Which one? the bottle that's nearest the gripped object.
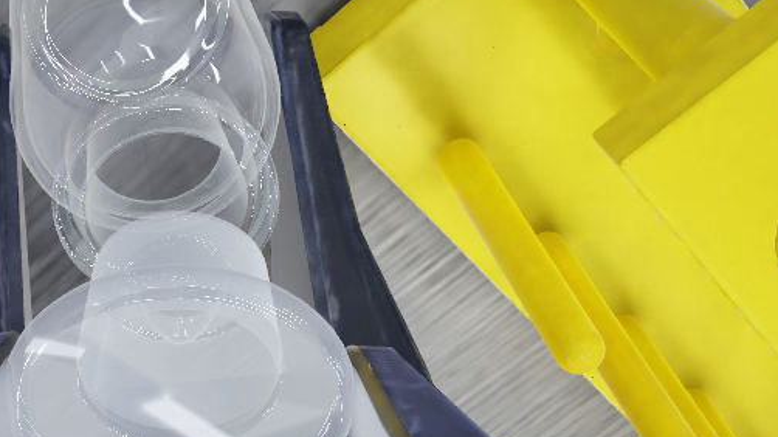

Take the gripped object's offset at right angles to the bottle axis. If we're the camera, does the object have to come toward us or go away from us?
away from us

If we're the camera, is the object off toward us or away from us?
toward us

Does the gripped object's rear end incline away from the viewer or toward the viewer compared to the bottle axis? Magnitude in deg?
away, 7°

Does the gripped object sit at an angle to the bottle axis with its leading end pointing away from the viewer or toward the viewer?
toward

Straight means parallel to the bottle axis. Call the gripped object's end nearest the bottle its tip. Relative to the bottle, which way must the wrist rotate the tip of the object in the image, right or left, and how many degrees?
Left, 8 degrees

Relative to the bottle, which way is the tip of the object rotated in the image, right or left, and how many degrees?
Right, 8 degrees

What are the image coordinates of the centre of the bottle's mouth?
[167, 208]

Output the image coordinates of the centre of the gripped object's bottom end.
[180, 279]

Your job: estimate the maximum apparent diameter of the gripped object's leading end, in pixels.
176 px

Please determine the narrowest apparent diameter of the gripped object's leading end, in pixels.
131 px

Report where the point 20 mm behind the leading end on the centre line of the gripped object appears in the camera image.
[179, 400]

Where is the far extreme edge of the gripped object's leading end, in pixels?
[194, 341]

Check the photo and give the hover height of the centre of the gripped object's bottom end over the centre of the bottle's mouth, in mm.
29.6 mm

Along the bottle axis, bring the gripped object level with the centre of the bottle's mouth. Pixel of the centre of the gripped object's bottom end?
[156, 164]
